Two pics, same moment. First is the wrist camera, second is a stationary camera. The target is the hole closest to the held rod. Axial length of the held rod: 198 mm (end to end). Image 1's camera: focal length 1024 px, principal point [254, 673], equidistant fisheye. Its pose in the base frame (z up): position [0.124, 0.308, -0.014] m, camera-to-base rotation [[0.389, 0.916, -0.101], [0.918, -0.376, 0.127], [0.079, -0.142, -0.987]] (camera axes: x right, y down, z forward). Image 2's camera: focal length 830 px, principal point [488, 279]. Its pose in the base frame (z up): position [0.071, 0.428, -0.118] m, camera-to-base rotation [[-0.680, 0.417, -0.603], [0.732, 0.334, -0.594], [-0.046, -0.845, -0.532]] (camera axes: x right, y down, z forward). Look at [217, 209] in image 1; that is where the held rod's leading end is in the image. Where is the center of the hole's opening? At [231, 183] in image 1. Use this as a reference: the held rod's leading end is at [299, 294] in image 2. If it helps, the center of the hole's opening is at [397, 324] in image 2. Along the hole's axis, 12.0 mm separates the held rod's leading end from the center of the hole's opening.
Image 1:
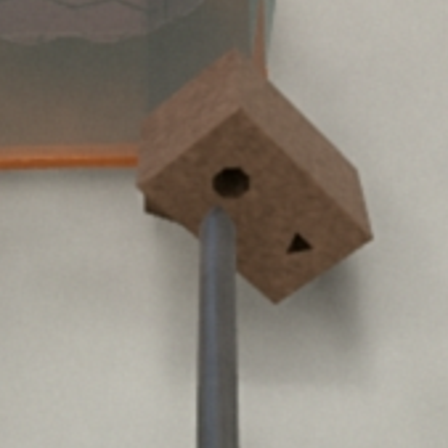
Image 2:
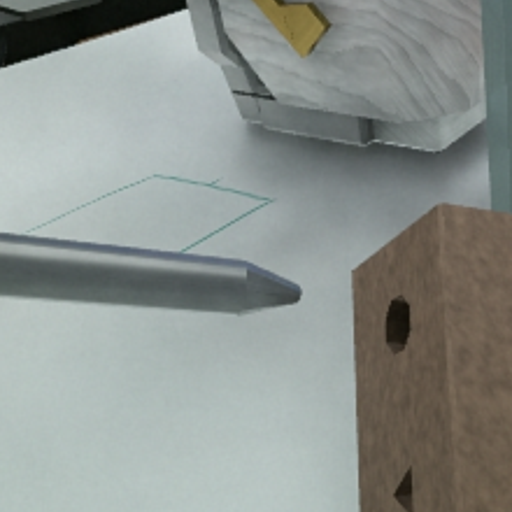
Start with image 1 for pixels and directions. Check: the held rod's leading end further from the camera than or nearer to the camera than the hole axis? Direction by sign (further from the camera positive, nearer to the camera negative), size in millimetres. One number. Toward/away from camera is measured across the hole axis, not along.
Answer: -1.8
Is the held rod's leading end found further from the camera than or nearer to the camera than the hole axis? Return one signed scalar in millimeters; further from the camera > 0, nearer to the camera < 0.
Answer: -1.8
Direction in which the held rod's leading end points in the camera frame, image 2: [0.86, 0.10, 0.50]
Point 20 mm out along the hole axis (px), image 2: [232, 313]
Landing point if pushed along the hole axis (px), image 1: [216, 175]
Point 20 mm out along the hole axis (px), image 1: [234, 241]
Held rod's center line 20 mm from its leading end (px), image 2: [114, 276]
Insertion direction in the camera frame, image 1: [-0.04, -0.86, 0.51]
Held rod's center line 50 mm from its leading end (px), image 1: [217, 395]
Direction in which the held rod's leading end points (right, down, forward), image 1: [-0.03, -0.85, 0.52]
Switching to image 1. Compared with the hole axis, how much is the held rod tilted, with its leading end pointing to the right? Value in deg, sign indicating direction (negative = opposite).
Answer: +1
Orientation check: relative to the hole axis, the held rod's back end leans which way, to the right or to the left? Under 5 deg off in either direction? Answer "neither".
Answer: neither
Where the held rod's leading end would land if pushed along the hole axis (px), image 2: [392, 301]
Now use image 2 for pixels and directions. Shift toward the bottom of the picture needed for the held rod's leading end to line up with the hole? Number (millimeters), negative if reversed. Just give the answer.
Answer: +2.8
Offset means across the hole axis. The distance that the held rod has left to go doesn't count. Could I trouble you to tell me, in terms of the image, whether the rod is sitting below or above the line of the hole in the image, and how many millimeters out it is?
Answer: Above, 2.8 mm
